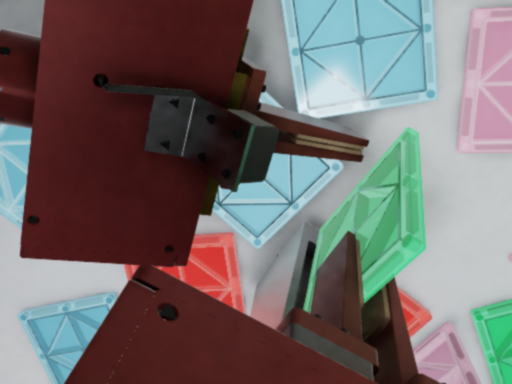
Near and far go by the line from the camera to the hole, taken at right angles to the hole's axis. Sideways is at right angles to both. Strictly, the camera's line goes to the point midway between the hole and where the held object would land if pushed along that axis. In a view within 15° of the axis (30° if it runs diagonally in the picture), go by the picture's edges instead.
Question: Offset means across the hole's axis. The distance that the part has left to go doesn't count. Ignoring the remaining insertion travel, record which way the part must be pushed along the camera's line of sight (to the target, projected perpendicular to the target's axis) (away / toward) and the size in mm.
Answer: Away, 5.3 mm
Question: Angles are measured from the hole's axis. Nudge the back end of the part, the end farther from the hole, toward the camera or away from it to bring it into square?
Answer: Away from it
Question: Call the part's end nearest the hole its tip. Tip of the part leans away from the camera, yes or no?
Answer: Yes
